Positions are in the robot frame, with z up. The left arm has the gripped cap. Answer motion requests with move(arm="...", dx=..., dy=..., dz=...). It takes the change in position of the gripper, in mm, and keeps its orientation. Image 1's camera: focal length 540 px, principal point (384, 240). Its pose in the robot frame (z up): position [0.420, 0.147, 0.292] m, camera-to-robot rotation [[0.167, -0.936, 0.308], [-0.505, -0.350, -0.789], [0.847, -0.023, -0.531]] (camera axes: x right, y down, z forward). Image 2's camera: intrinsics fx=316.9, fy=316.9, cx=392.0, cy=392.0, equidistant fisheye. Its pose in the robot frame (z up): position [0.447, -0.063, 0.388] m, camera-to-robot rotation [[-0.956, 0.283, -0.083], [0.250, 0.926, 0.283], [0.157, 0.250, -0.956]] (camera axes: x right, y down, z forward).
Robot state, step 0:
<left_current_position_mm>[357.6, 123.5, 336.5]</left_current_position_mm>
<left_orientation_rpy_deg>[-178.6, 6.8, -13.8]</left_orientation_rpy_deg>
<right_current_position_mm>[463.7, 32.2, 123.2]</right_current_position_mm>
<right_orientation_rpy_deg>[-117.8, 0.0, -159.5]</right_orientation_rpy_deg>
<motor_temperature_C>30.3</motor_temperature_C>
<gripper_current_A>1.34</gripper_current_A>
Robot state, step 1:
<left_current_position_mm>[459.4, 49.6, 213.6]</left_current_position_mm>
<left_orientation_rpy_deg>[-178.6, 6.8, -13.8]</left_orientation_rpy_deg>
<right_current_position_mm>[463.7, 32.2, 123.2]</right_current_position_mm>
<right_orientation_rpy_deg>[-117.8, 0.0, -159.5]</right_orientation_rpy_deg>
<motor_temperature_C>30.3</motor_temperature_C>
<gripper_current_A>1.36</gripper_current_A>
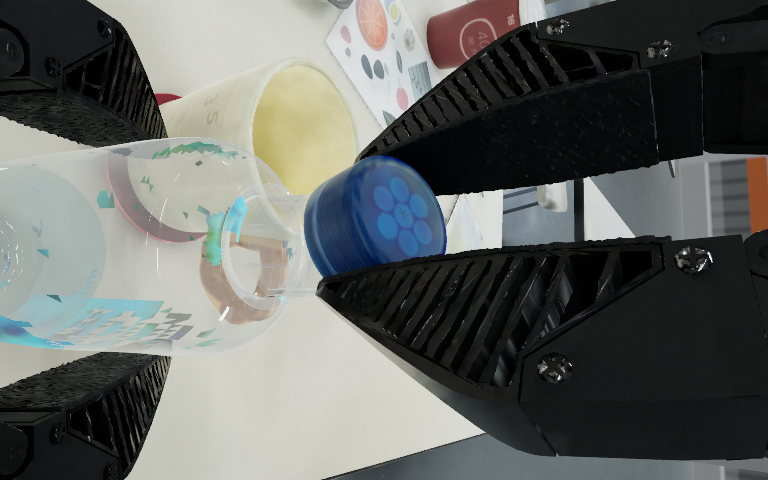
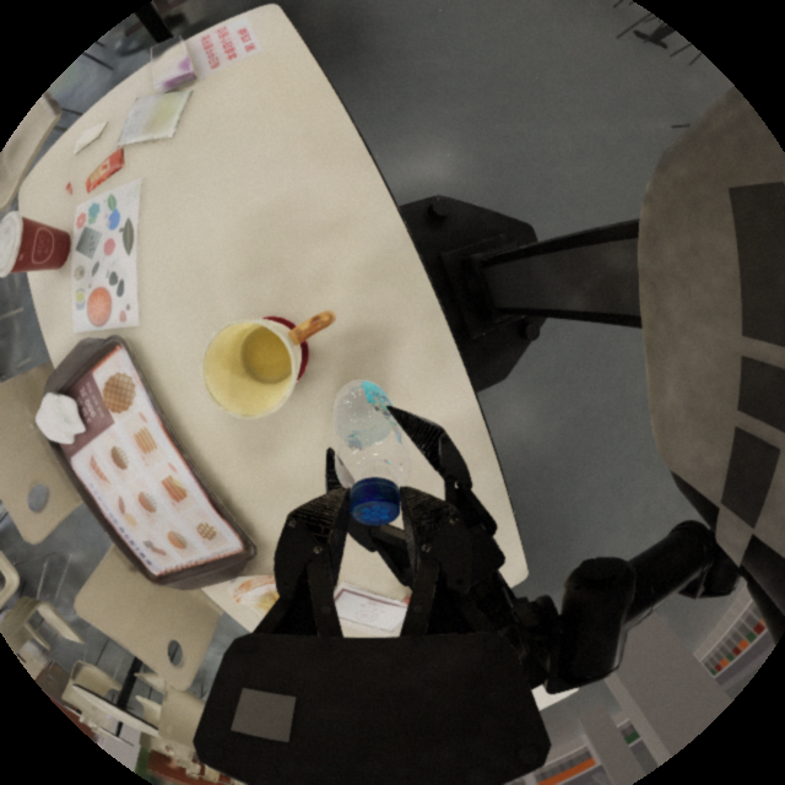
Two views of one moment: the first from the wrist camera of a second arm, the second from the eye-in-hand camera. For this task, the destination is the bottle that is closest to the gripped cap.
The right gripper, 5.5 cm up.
move(arm="right", dx=0.0, dy=0.0, dz=55.0)
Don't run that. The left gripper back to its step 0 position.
move(arm="left", dx=-101.8, dy=73.9, dz=122.9)
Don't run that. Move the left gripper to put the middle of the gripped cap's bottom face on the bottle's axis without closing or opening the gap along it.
move(arm="left", dx=-3.0, dy=4.1, dz=0.0)
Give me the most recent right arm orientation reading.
[-117.8, 0.0, -159.5]
